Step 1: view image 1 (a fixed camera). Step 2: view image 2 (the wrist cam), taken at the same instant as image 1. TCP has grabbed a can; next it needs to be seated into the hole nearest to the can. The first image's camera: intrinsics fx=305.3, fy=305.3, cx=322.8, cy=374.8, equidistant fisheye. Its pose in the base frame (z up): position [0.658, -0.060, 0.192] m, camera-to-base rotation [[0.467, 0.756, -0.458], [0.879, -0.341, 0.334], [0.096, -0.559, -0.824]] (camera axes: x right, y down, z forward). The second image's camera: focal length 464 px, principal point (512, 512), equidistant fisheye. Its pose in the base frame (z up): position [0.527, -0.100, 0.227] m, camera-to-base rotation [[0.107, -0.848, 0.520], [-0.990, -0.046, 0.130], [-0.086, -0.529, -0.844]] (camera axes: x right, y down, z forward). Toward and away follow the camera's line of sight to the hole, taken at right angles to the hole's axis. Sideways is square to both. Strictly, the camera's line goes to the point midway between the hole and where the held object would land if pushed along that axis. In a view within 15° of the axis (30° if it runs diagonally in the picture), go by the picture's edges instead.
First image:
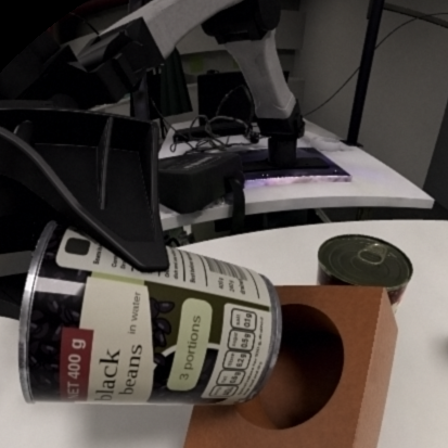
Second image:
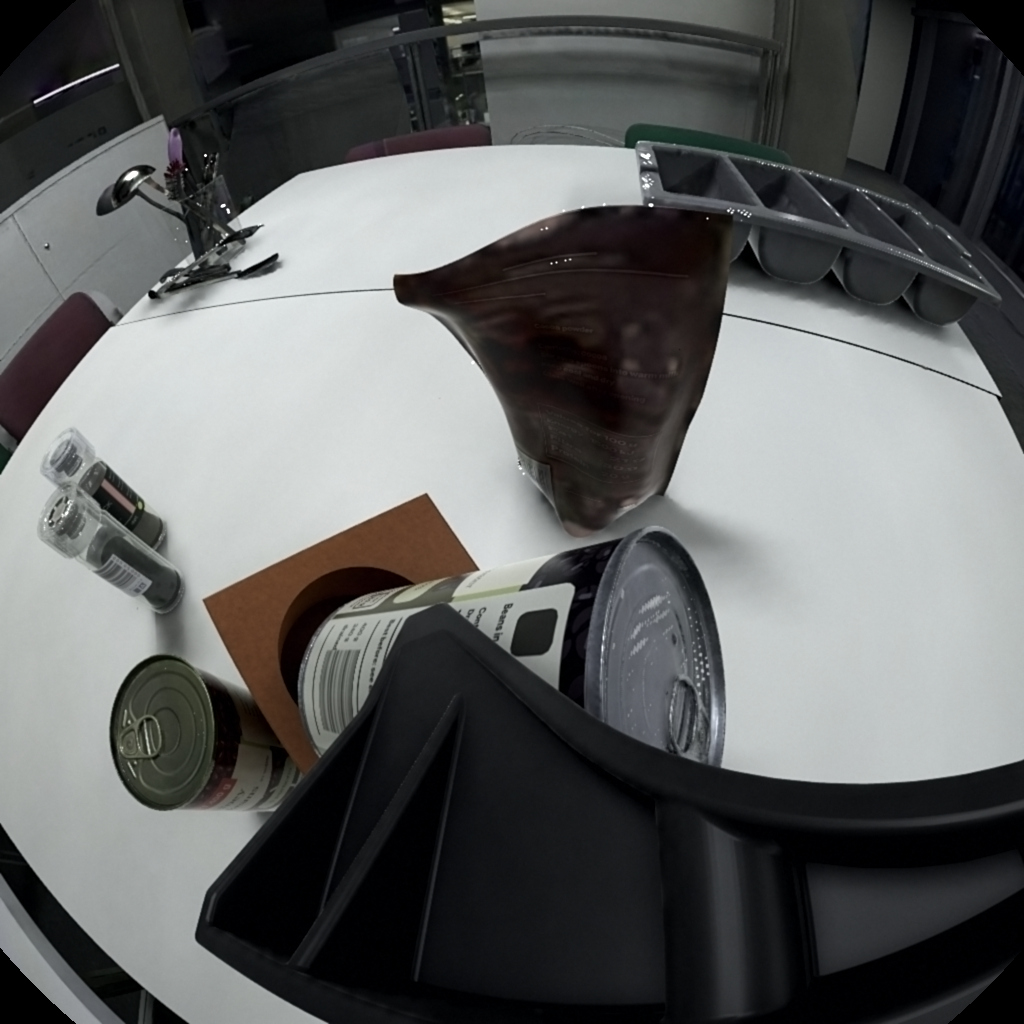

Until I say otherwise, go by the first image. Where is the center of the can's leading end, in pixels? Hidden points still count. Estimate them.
(240, 337)
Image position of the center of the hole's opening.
(279, 362)
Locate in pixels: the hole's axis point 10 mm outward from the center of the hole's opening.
(270, 357)
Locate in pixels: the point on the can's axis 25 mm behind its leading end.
(199, 331)
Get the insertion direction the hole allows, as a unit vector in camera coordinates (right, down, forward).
[0.34, 0.28, 0.90]
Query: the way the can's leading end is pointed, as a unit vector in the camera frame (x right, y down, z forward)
[0.68, 0.05, 0.73]
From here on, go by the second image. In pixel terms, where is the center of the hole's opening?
(369, 651)
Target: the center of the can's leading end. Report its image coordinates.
(387, 692)
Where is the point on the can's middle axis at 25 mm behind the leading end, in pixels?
(432, 696)
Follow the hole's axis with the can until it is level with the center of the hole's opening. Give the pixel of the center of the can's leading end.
(379, 697)
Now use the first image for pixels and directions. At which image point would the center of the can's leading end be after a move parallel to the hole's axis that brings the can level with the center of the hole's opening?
(257, 348)
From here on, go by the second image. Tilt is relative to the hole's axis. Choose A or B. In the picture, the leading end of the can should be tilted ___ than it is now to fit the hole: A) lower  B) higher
A
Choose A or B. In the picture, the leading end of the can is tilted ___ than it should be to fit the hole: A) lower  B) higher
B
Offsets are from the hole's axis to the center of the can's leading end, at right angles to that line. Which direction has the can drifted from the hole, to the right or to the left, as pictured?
It has drifted to the right.
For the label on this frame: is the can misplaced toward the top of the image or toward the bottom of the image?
Bottom
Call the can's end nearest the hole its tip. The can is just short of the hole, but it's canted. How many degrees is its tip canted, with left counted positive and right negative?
+25°
